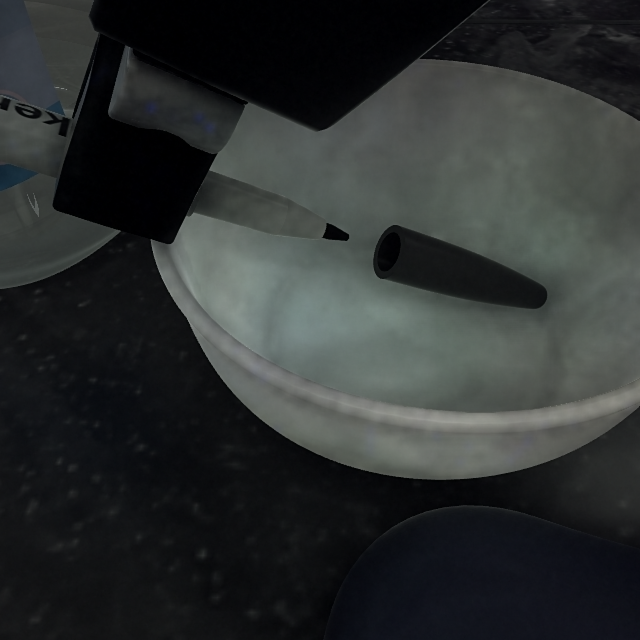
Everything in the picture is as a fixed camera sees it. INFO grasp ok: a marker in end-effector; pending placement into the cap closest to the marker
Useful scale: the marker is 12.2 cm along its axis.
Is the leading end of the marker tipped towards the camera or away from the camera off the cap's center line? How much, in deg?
1 degree towards
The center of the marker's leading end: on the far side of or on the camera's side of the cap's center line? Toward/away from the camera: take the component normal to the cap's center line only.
camera's side
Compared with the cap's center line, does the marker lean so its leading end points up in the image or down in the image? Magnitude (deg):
0 degrees
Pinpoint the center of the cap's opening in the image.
(388, 251)
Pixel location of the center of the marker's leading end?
(349, 238)
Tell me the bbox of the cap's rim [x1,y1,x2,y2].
[377, 232, 400, 271]
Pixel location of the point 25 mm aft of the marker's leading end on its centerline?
(243, 204)
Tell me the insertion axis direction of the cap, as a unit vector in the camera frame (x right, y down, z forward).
[0.87, 0.20, 0.44]
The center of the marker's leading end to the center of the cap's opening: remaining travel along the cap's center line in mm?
12 mm
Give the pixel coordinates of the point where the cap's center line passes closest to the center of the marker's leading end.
(344, 238)
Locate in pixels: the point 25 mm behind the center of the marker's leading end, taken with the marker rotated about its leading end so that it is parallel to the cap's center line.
(243, 205)
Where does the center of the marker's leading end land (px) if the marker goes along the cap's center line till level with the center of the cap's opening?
(394, 251)
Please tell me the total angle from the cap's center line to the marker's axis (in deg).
1
